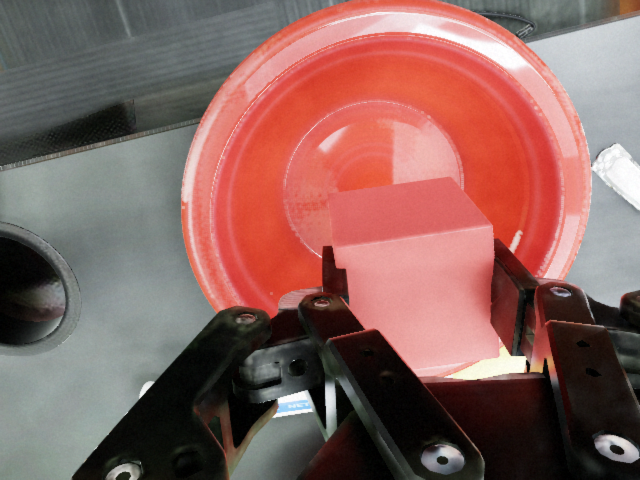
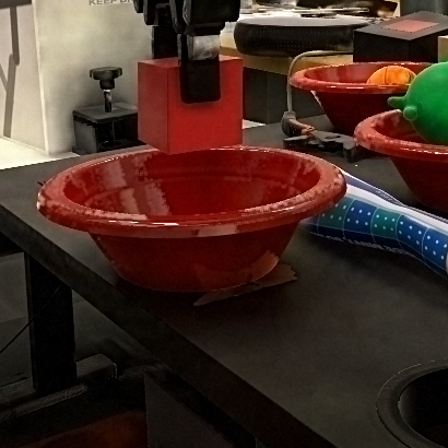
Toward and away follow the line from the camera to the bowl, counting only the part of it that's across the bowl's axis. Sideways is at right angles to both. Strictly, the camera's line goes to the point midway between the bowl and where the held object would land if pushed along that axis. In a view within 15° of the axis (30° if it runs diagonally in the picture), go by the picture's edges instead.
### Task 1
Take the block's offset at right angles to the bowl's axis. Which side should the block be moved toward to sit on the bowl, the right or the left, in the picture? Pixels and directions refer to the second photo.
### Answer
right

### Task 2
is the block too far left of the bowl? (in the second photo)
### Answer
yes
